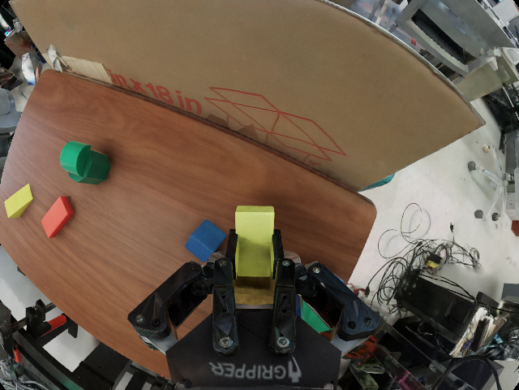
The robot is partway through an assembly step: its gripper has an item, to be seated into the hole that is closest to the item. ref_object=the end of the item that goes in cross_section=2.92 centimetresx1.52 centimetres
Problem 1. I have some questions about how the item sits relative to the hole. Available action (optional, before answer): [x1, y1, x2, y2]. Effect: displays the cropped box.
[190, 180, 320, 310]
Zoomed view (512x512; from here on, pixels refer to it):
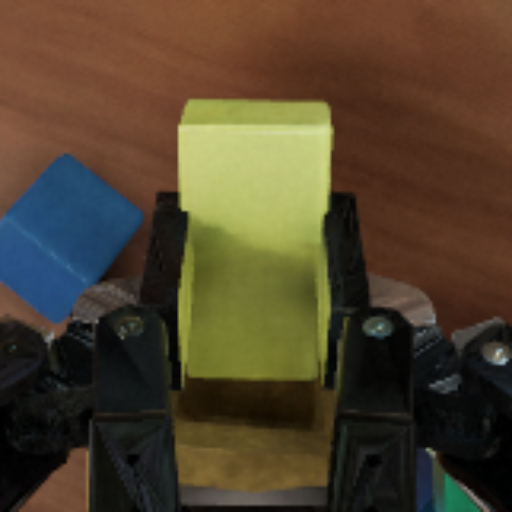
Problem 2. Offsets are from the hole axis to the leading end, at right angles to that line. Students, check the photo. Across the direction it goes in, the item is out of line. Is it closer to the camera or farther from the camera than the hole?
Farther
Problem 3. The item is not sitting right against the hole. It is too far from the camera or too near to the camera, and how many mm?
Too far from the camera, by 8.0 mm.
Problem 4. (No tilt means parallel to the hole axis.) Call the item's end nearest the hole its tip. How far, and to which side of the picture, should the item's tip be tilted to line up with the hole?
6° to the left
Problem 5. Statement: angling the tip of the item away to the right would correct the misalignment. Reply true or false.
false
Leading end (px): [253, 361]
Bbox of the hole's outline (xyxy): [174, 366, 326, 432]
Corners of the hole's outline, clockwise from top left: [180, 366], [320, 378], [326, 432], [174, 420]
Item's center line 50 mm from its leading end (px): [256, 159]
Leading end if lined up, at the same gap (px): [253, 383]
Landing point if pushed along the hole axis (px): [251, 377]
